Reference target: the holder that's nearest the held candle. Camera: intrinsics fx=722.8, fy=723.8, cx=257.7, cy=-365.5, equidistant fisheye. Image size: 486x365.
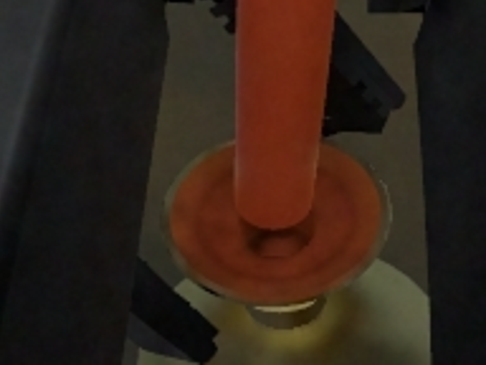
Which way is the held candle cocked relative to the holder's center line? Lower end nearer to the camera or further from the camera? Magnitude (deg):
Further, 1.3°
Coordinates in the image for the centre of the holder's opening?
(274, 210)
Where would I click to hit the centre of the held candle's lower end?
(273, 202)
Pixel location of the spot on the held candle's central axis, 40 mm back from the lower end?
(285, 26)
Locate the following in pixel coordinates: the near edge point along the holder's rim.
(284, 292)
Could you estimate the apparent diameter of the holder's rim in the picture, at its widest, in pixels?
203 px
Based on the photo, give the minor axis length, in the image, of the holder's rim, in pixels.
153 px
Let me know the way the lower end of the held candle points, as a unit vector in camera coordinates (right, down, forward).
[-0.02, 0.98, 0.21]
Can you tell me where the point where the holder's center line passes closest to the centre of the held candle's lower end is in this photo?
(274, 205)
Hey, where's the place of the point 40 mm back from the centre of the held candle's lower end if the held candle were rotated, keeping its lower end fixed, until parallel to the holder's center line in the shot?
(253, 23)
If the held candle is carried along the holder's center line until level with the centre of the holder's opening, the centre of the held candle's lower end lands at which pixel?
(273, 207)
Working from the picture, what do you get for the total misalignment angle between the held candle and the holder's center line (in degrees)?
5.5°
